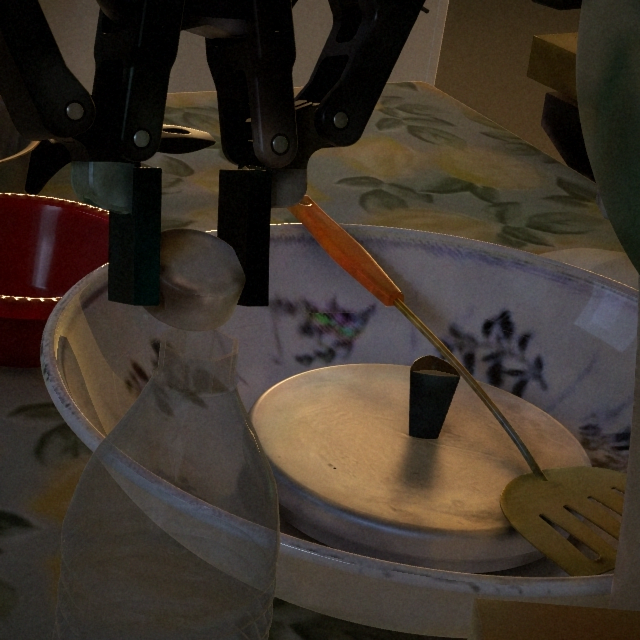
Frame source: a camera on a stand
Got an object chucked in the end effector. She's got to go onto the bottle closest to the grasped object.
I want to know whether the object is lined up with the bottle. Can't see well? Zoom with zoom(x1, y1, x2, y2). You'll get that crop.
zoom(90, 160, 300, 370)
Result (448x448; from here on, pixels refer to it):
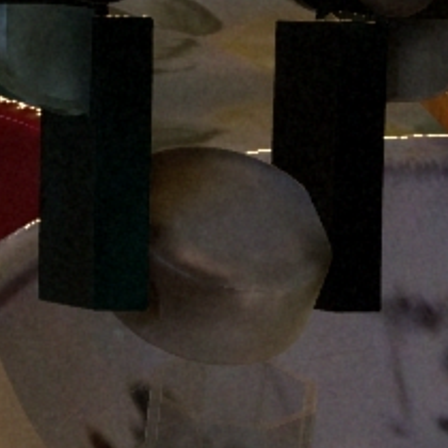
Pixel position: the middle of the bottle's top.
(233, 389)
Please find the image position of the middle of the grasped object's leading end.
(199, 294)
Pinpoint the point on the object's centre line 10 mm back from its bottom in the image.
(219, 236)
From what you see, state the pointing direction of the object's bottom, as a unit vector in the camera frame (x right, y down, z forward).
[-0.30, 0.72, 0.63]
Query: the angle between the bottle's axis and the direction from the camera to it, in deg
64
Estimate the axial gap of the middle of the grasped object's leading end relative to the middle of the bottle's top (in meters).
0.0138
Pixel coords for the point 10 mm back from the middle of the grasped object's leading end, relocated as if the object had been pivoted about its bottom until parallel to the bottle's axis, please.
(207, 223)
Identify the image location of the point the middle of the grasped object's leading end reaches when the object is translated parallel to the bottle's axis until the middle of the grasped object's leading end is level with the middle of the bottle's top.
(188, 390)
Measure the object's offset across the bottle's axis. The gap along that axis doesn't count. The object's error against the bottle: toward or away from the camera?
Toward
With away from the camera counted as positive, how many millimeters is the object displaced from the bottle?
-2.1 mm
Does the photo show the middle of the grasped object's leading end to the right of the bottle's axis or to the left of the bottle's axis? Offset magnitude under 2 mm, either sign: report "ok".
left
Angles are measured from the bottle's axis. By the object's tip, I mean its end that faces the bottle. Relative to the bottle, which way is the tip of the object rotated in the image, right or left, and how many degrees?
Left, 10 degrees
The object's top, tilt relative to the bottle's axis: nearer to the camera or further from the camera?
nearer
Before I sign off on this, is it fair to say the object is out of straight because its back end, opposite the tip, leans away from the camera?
No
